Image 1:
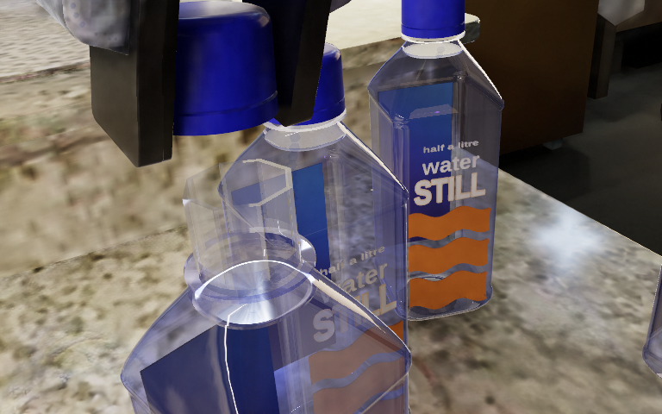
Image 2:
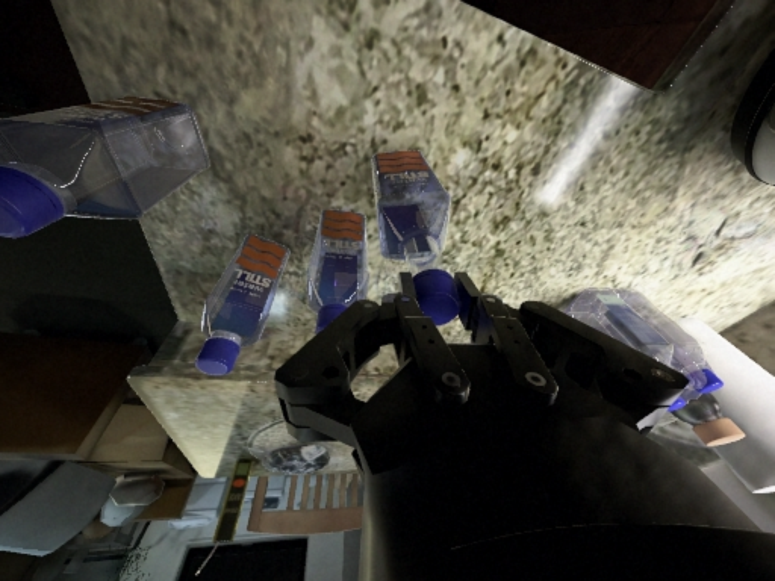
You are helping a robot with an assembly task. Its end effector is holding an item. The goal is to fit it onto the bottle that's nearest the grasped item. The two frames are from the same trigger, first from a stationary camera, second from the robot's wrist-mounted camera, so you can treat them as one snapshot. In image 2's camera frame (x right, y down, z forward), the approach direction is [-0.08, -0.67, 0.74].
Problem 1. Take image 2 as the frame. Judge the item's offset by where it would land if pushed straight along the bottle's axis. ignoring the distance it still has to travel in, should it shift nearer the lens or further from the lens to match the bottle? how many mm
nearer the lens, 6.7 mm

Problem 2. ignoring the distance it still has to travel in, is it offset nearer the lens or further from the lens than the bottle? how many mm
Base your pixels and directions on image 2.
further from the lens, 6.7 mm

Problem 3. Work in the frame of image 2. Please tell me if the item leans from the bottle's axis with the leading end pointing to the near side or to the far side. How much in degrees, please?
0°

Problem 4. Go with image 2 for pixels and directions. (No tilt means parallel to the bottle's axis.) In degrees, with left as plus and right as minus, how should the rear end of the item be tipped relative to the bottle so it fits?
-5°
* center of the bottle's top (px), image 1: (238, 182)
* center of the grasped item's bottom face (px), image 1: (207, 113)
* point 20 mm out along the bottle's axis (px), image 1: (226, 98)
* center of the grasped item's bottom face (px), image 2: (431, 287)
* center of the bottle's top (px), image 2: (425, 265)
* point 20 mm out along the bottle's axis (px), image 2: (431, 284)
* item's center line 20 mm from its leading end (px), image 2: (435, 309)
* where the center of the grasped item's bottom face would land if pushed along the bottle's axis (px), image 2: (426, 272)
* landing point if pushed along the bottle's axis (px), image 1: (217, 176)

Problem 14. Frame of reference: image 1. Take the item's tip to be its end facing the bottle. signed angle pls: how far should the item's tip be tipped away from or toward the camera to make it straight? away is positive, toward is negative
+4°

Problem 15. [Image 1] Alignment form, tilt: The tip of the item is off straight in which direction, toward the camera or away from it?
The tip is off straight by 4° toward the camera.
